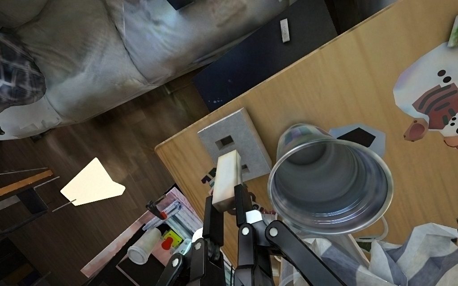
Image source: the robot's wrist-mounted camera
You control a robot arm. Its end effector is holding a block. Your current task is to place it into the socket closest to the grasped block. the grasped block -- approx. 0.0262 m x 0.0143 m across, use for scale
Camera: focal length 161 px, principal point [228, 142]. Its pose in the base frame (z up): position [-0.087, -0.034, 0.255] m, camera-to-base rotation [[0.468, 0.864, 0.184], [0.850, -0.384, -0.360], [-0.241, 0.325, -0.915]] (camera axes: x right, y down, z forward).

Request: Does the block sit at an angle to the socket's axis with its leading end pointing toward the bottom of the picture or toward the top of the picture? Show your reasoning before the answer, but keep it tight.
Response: Leading end at [229, 157]
50 mm back along its center line: [228, 184]
If it were straight, that would be at [217, 177]
The difference has a component of 7.0 px toward the bottom of the picture
At about 0.84 px/mm, that's 7.0 / 0.84 = 8.3 mm
Its tail end leans asin(8.3 / 50) = 10° that way, so its leading end points toward the top of the picture
Answer: up
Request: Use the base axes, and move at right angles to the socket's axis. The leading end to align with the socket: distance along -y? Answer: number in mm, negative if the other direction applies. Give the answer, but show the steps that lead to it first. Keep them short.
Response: Move right ≈ -14.6 mm, along [0.48, 0.88, 0.00]
Move toward the bottom of the picture ≈ -8.2 mm, along [0.88, -0.48, 0.00]
y: -14.6 × 0.88 + -8.2 × -0.48 = -8.9 mm
Answer: 8.9
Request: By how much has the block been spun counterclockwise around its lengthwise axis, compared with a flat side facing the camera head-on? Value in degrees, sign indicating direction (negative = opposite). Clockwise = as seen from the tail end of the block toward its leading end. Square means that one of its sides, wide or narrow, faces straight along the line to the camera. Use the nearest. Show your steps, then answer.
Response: Across its leading end, its midline runs from [220, 161] to [238, 153]
Square to the camera, that would run from [219, 156] to [239, 157]
So it's rolled about 30° counterclockwise
Answer: 30
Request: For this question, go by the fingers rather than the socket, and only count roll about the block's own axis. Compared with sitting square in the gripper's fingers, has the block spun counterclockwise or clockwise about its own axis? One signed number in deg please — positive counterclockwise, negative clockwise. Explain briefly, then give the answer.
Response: Across its leading end, its midline runs from [220, 161] to [238, 153]
Square in the fingers, that would run from [221, 161] to [238, 153]
So it's rolled about 1° clockwise
Answer: -1
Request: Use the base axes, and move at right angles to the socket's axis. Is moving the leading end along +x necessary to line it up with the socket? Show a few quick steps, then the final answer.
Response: Move right ≈ -14.6 mm, along [0.48, 0.88, 0.00]
Move toward the bottom of the picture ≈ -8.2 mm, along [0.88, -0.48, 0.00]
x: -14.6 × 0.48 + -8.2 × 0.88 = -14.2 mm
Answer: no
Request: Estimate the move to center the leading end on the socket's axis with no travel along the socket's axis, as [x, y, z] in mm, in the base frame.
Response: [-14.2, -8.9, 0.0]
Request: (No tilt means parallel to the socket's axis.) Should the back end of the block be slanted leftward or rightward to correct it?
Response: It should be slanted leftward.
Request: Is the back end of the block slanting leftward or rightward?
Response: It slants rightward.
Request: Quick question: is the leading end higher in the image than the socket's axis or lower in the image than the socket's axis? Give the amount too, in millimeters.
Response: 8.2 mm lower
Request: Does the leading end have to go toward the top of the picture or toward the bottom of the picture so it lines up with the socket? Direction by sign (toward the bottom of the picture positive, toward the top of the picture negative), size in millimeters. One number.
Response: -8.2
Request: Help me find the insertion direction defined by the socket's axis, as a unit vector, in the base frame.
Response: [0.00, 0.00, -1.00]
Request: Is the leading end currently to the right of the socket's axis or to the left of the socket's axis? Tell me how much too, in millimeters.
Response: 14.6 mm right
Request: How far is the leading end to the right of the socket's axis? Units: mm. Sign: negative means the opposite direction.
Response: 14.6
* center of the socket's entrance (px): [224, 143]
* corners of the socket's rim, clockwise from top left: [214, 142], [230, 134], [235, 144], [219, 150]
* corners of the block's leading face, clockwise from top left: [218, 157], [236, 149], [241, 157], [223, 164]
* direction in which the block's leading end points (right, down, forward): [0.03, -0.49, 0.87]
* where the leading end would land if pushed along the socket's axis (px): [234, 149]
